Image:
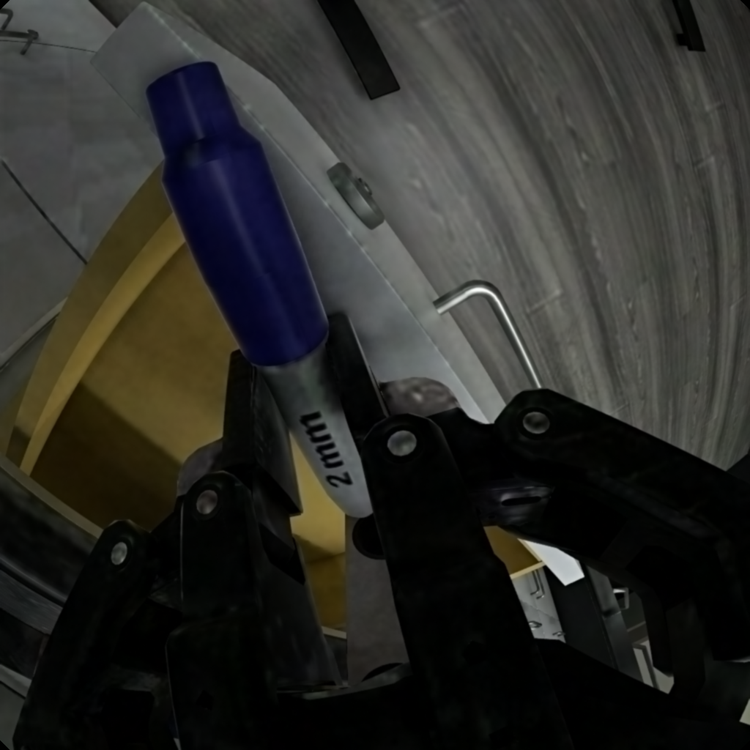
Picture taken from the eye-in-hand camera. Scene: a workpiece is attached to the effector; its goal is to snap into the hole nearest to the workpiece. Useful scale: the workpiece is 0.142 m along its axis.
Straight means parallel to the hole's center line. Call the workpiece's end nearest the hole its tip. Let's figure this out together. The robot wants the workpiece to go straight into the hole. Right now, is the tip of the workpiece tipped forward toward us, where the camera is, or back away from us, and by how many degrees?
Back away from us, 5.7 degrees.
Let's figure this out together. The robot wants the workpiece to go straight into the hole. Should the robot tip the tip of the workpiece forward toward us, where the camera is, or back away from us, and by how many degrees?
Forward toward us, 5.7 degrees.
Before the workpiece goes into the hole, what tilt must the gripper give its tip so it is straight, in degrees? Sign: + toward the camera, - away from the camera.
+5.7°
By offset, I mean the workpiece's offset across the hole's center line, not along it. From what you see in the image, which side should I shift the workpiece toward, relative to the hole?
The right
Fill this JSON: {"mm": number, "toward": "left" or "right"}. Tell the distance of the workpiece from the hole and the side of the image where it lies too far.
{"mm": 3, "toward": "left"}
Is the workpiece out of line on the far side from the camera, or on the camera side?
On the far side from the camera, 8 mm.
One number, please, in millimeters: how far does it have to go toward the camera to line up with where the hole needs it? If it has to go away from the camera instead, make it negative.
+8 mm
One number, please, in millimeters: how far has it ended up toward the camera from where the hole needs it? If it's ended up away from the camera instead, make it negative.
-8 mm
